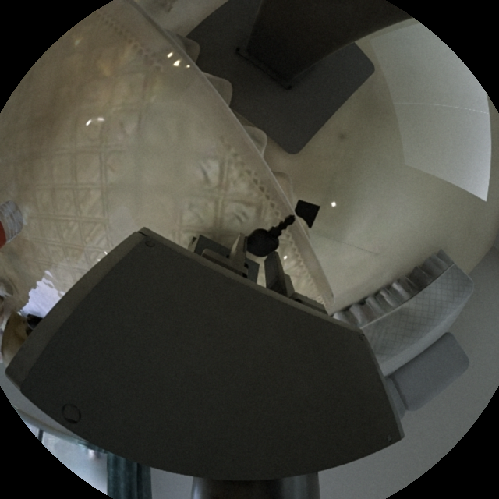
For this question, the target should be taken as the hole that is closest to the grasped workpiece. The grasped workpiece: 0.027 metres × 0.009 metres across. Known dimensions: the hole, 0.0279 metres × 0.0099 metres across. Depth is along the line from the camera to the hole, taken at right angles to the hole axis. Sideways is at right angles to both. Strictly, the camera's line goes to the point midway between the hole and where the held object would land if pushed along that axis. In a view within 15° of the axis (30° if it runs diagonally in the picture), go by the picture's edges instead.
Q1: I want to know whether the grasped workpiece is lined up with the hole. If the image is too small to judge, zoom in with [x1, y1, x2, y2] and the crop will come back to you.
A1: [200, 170, 330, 300]
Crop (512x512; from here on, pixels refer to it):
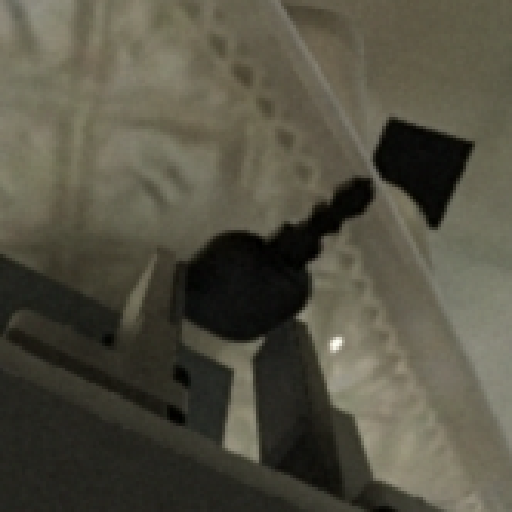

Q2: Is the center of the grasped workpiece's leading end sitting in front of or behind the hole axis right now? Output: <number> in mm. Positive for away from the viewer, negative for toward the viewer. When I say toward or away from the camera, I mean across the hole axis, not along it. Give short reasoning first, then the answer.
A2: Leading end at (202, 318), hole at (146, 366)
Gap along the axis ≈ 19.8 mm
Pushed straight in, it lands at (160, 346)
Its miss has a component of 22.8 px away from the viewer
Scale that way ≈ 2.95 px/mm
Offset = 22.8 / 2.95 = 7.7 mm
Answer: 7.7

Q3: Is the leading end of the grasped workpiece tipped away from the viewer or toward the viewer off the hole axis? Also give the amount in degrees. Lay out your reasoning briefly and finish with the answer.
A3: If it were straight, the grasped workpiece would be seen about 43° from end-on
It's seen about 36° from end-on
Its tail end leans 43 - 36 = 7° toward the viewer, so its leading end points away from the viewer
Answer: Away, 7°

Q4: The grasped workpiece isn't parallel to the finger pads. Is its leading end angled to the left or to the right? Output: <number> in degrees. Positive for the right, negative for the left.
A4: -3

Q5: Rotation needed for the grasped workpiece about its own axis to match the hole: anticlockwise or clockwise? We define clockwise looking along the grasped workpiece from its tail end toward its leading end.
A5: Anticlockwise

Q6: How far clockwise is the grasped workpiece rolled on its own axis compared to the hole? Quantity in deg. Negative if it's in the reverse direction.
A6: 7

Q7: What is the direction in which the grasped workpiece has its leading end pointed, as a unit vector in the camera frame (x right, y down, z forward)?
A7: [-0.45, 0.37, 0.81]

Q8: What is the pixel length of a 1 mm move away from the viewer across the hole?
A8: 3.0

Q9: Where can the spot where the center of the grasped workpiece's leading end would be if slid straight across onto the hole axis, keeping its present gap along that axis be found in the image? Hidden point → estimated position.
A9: (188, 339)

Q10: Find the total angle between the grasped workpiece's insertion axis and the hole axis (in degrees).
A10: 8°
